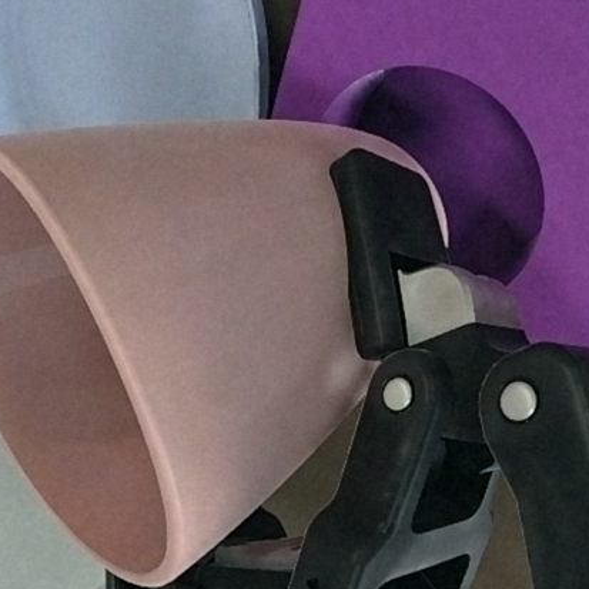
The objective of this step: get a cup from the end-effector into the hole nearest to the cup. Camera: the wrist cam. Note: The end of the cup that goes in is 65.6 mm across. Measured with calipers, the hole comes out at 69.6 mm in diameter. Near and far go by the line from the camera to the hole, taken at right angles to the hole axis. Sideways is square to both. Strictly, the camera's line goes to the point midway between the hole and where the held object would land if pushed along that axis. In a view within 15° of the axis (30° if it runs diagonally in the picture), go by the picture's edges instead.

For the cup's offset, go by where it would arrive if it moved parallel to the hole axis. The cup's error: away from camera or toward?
Away from the camera.
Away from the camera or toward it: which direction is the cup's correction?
Toward the camera.
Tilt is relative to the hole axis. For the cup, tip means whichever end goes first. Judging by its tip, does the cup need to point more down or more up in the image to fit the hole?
up
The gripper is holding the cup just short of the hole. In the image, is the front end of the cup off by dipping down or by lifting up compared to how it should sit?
down
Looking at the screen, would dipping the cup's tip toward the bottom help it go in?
No
